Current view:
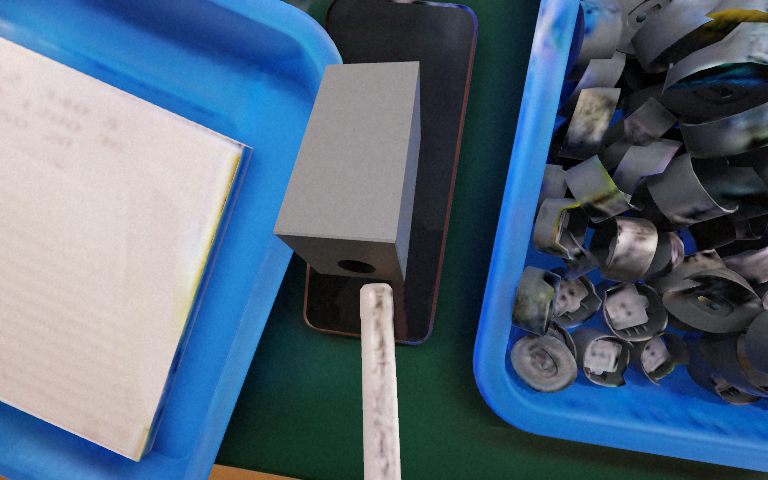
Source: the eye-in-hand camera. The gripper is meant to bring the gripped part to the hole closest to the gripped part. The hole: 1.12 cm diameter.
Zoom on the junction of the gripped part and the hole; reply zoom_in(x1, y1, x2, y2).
zoom_in(260, 180, 490, 410)
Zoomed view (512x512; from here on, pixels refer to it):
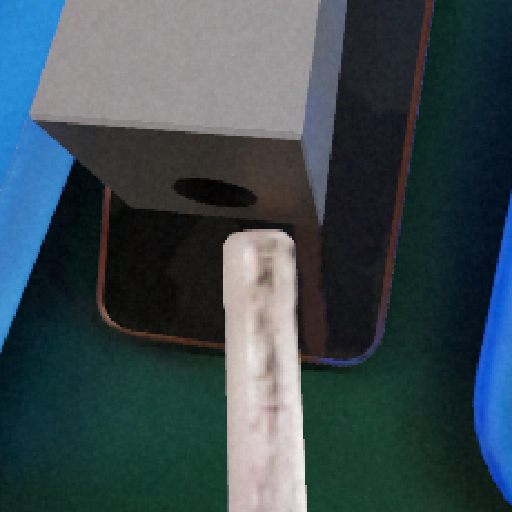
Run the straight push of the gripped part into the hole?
Not yet. Tilt the gripped part's tail end 11° to the left and 6° nearer to the camera, pivoting on its leading end. Shift the gripped part 6.2 mm to the left and 1.0 mm nearer to the camera. Then push it straight in.
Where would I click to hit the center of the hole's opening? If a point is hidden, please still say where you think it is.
(214, 193)
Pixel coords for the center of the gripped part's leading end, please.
(258, 233)
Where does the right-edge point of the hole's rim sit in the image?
(258, 200)
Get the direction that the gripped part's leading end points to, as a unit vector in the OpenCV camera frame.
[-0.04, -0.96, 0.27]
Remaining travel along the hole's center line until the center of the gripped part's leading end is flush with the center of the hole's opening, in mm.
3.9 mm
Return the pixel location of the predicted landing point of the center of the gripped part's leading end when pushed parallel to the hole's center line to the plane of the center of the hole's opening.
(262, 203)
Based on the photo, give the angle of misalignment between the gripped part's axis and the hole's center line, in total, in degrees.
12°
